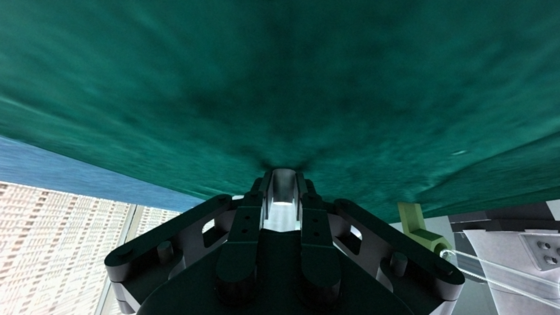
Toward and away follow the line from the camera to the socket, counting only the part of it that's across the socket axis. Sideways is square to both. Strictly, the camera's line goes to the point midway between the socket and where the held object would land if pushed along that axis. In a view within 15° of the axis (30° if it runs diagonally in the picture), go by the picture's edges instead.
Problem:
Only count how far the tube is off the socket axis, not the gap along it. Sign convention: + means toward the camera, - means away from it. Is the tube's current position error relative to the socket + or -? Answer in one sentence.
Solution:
The error is +.

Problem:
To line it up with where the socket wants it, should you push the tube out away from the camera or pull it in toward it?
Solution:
Push out

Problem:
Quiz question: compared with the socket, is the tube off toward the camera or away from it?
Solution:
Toward it

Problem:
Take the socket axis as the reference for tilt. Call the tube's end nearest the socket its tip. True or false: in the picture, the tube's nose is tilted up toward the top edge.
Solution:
False
